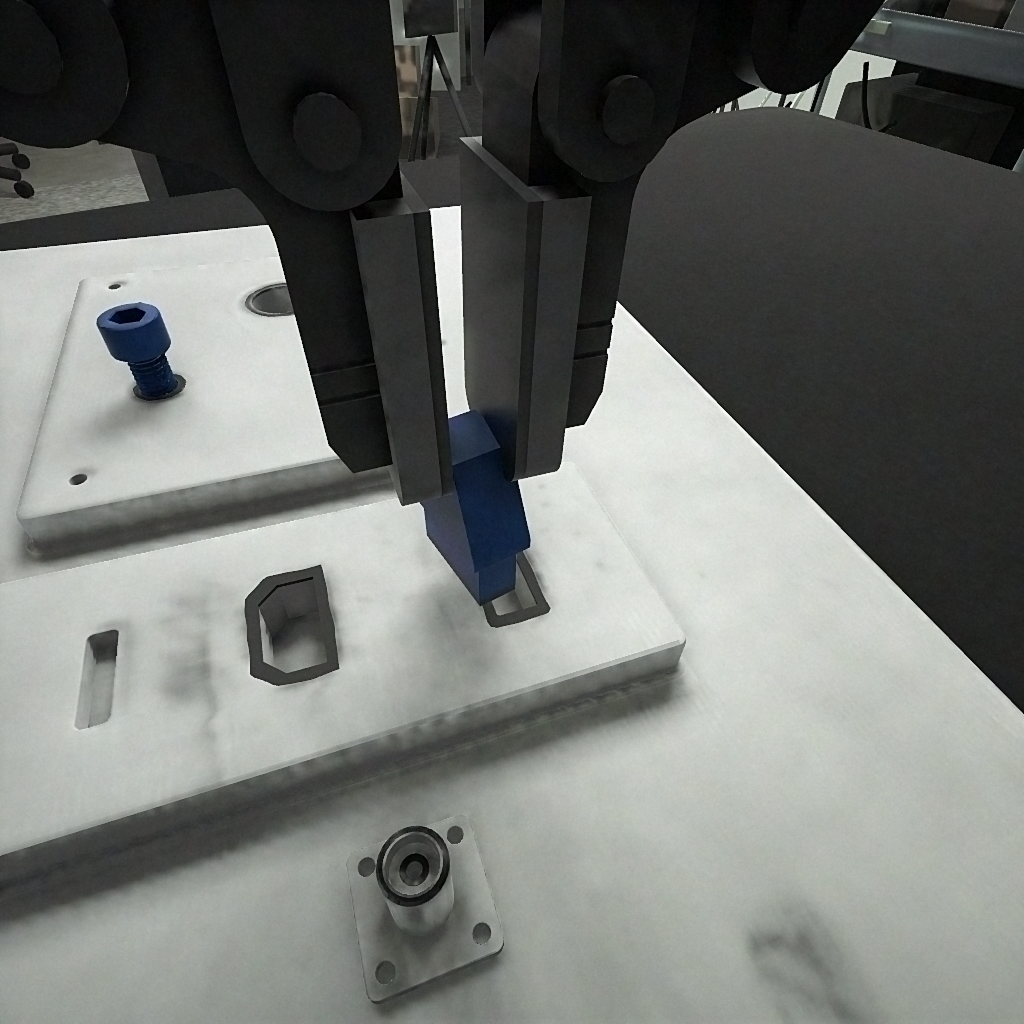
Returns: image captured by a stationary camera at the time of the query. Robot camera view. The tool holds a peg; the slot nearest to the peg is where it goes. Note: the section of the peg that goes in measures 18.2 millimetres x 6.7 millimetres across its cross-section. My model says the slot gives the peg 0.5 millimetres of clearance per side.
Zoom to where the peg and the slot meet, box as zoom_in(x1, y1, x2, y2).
zoom_in(240, 420, 620, 800)
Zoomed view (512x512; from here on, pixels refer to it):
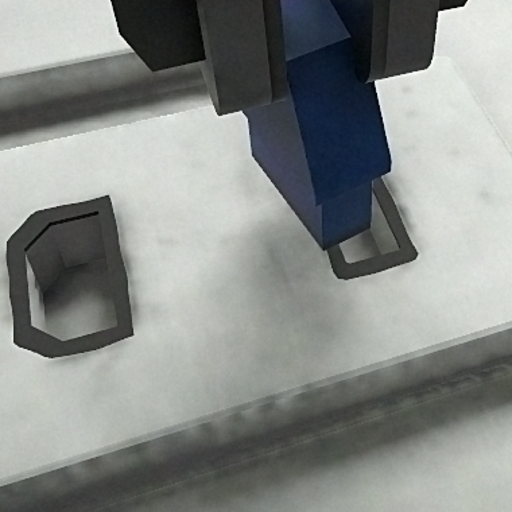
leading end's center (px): (309,189)
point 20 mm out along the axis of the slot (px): (352,92)
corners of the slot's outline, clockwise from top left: (302,157), (353,145), (402,249), (346,265)
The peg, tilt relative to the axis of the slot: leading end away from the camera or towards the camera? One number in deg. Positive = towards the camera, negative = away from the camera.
1
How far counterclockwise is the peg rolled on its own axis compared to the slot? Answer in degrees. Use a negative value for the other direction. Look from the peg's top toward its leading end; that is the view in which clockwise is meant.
13
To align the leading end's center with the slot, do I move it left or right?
right
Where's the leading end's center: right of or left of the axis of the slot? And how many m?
0.0053 m left
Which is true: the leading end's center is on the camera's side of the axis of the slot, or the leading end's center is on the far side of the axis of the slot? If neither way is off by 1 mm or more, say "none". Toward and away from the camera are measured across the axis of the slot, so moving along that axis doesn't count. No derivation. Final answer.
camera's side
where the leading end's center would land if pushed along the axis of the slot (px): (310,228)
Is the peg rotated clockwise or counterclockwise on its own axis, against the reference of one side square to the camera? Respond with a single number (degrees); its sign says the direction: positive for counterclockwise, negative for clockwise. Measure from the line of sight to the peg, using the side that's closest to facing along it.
28
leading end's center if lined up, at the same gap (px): (351,162)
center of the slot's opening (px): (350,201)
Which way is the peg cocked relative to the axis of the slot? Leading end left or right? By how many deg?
1° right
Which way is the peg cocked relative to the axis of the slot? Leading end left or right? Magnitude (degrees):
1° right
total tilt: 1°
